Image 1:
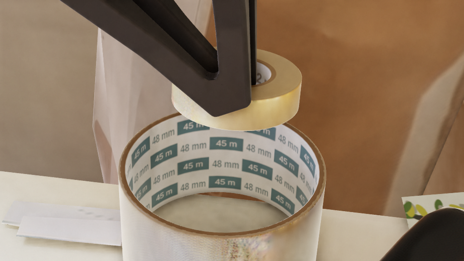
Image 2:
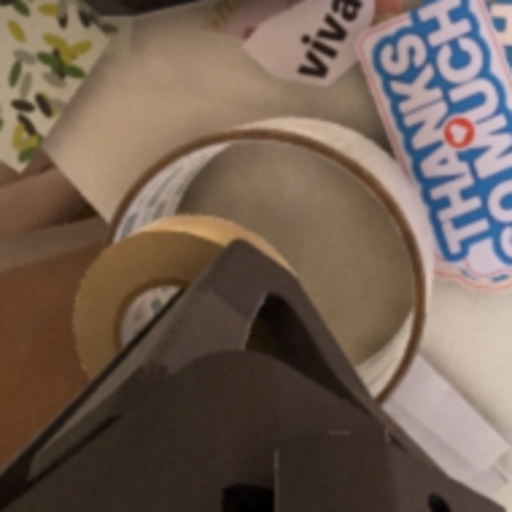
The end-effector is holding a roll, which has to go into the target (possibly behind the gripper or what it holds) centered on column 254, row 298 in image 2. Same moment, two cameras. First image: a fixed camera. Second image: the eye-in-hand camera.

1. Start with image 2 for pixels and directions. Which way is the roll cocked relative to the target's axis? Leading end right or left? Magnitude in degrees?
Right, 6 deg
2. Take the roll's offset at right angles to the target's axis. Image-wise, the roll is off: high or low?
High
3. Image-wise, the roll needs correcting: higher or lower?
Lower
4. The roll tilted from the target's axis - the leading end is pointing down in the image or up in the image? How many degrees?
Up, 6 deg
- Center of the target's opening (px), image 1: (222, 165)
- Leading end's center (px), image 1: (235, 101)
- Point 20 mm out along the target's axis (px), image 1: (223, 124)
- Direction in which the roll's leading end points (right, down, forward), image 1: [-0.06, 0.88, 0.47]
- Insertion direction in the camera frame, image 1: [-0.03, 0.80, 0.59]
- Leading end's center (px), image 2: (203, 324)
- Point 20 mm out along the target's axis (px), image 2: (232, 322)
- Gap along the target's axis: 30.6 mm
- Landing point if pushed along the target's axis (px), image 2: (241, 288)
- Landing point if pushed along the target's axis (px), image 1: (232, 165)
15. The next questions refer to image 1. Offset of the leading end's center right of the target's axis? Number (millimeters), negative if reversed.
3.9
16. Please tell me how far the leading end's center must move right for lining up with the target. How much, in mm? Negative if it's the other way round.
-3.9
